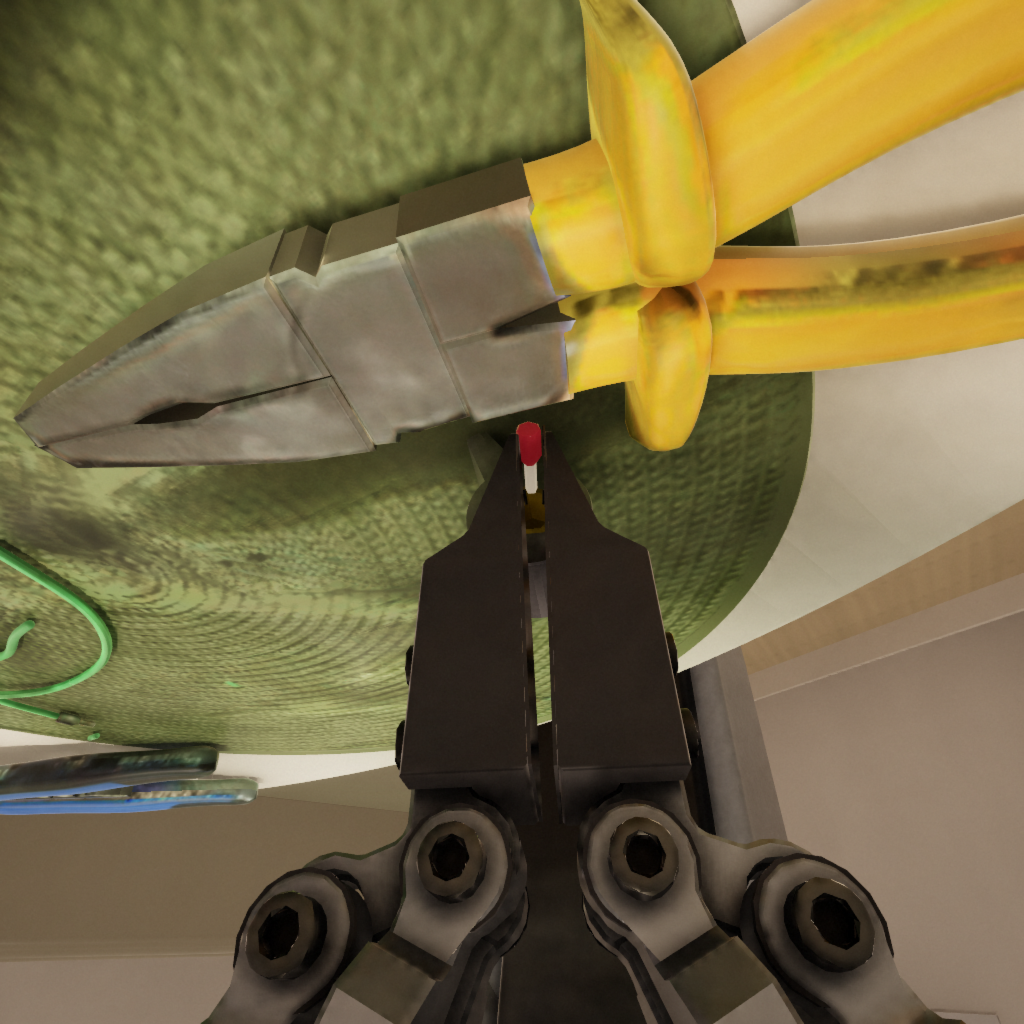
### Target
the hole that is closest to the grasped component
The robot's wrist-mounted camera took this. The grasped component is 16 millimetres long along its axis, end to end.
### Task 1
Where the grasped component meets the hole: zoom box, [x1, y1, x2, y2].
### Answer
[420, 410, 560, 550]
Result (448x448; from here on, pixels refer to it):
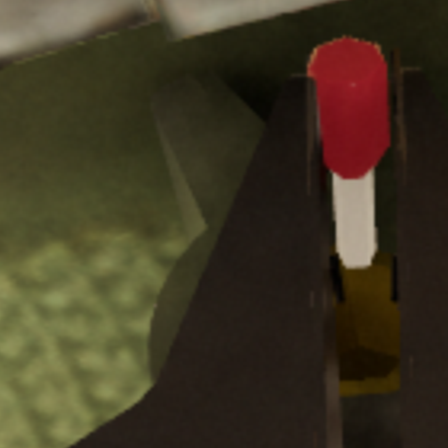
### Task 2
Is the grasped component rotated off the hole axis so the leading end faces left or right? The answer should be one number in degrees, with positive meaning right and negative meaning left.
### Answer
-4
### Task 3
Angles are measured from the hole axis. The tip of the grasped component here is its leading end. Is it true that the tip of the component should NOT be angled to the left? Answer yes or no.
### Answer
yes
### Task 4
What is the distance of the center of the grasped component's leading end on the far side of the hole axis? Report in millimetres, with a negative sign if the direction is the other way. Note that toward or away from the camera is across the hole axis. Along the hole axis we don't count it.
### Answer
+3.3
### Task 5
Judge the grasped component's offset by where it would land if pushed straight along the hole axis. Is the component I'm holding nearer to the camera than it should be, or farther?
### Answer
It's farther than it should be.
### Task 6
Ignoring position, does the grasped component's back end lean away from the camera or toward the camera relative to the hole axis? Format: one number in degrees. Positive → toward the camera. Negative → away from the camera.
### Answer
-3
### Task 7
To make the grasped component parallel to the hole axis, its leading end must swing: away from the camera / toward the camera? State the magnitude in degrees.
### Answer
Away, 3 degrees
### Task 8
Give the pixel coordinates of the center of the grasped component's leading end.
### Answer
(355,258)
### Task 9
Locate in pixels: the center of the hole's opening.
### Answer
(346,319)
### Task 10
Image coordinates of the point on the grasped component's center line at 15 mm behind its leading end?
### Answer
(345,67)
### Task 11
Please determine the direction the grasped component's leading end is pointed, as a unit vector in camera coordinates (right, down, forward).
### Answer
[0.06, 0.65, 0.75]
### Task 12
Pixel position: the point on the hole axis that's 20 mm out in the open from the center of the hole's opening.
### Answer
(303,79)
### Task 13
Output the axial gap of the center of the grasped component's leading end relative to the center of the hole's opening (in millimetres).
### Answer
1.4 mm
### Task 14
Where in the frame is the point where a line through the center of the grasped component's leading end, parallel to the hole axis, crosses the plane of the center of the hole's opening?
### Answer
(358,273)
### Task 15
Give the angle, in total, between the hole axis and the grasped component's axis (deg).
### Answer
5 degrees
